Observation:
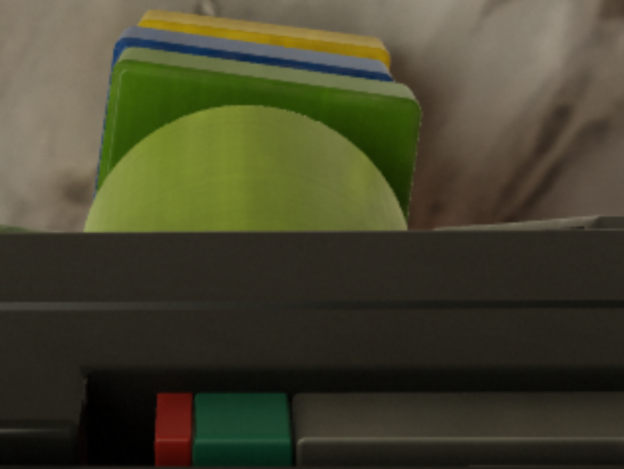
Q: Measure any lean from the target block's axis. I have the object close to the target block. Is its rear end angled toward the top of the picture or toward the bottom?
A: Bottom

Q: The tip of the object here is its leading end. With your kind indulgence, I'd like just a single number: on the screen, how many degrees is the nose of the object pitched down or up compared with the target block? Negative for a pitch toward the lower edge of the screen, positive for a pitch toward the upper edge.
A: +8.5°
